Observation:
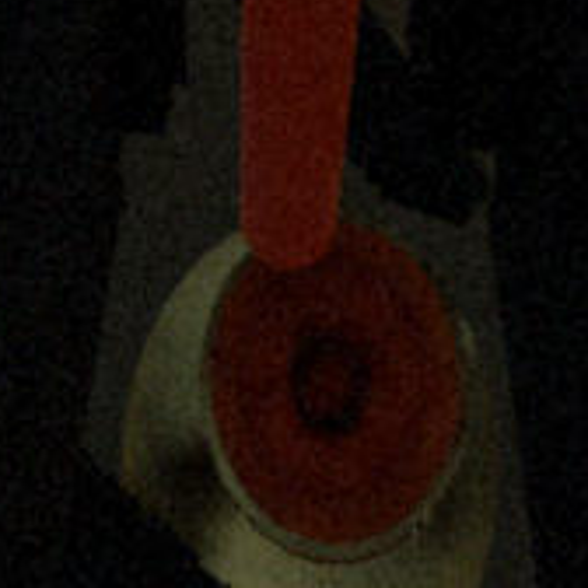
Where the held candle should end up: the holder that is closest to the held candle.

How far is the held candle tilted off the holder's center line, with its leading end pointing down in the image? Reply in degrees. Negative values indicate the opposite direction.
11
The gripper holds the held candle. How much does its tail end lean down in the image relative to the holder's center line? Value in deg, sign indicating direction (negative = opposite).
-11
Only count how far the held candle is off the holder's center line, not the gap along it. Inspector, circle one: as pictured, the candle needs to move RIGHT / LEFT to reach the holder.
Right
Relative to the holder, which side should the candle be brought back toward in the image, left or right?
Right
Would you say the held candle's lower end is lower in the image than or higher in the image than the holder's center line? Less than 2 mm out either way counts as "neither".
Higher
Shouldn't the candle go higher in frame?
No
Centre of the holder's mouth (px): (334, 366)
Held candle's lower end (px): (288, 217)
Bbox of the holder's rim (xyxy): [215, 225, 454, 537]
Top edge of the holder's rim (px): (333, 225)
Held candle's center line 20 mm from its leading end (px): (293, 125)
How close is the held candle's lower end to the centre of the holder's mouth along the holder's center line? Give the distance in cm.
Can't tell exactly from nearly end-on: about 2.20 to 3.80 cm. A look from the side would settle it.
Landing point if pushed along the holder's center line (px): (283, 266)
